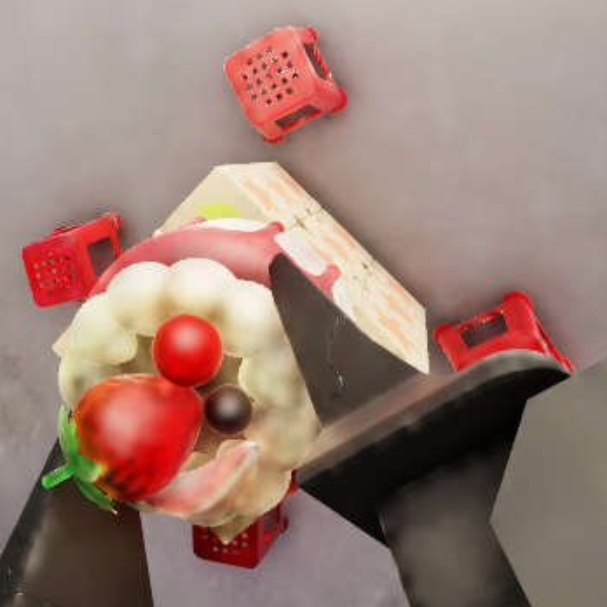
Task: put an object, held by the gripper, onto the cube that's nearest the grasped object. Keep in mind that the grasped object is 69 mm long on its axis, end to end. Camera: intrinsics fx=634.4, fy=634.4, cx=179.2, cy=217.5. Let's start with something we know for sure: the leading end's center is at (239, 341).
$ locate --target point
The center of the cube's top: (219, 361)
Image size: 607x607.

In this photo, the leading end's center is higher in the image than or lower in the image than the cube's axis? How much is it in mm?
higher, 14.7 mm
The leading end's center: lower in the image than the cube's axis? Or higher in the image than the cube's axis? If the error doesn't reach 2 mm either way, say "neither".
higher
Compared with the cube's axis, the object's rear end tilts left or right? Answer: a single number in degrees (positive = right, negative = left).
0
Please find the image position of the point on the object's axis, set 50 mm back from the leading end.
(175, 411)
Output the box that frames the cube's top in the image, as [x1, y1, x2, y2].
[48, 163, 432, 548]
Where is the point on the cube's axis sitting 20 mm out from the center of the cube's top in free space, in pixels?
(199, 383)
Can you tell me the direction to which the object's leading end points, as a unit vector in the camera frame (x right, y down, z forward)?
[0.34, -0.10, 0.93]
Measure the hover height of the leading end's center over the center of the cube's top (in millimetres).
23.3 mm
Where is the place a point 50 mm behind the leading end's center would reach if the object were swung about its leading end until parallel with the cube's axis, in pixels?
(174, 411)
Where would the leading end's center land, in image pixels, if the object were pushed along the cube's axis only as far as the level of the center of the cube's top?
(259, 320)
